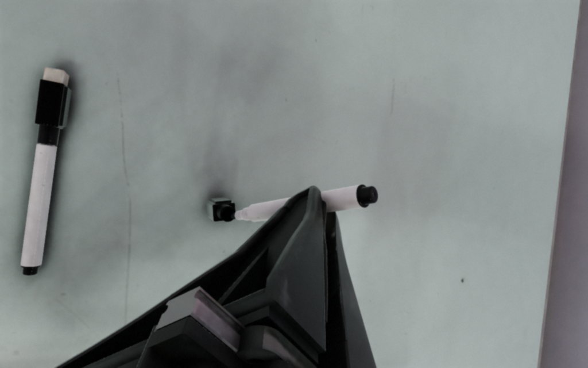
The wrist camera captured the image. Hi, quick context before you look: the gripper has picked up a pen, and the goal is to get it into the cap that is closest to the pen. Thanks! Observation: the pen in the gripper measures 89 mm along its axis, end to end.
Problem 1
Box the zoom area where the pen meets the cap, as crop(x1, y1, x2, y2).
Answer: crop(210, 170, 310, 270)
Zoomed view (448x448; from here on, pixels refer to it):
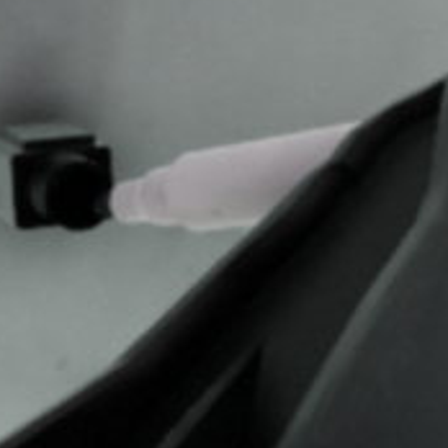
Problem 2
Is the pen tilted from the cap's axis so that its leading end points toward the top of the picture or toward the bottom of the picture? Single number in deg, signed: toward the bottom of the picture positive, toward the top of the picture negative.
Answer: 11
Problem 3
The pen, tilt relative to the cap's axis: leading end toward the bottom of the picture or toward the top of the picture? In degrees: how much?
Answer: down, 11 deg
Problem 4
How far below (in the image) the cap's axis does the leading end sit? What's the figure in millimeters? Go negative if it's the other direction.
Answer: 0.1
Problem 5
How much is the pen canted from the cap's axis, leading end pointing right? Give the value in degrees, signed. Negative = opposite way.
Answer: -25
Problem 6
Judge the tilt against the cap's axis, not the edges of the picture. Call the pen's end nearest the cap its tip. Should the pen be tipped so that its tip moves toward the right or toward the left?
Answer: Its tip should move toward the right.
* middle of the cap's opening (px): (80, 196)
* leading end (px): (98, 206)
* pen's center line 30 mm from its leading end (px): (263, 181)
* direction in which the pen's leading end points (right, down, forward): [-0.73, 0.16, 0.66]
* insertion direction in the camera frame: [-0.39, -0.04, 0.92]
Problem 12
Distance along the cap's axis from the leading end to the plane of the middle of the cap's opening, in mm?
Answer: Unclear from nearly end-on: roughly 3 to 24 mm. A side view would help.
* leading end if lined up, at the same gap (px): (97, 206)
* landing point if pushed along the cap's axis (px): (81, 197)
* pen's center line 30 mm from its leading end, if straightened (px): (163, 242)
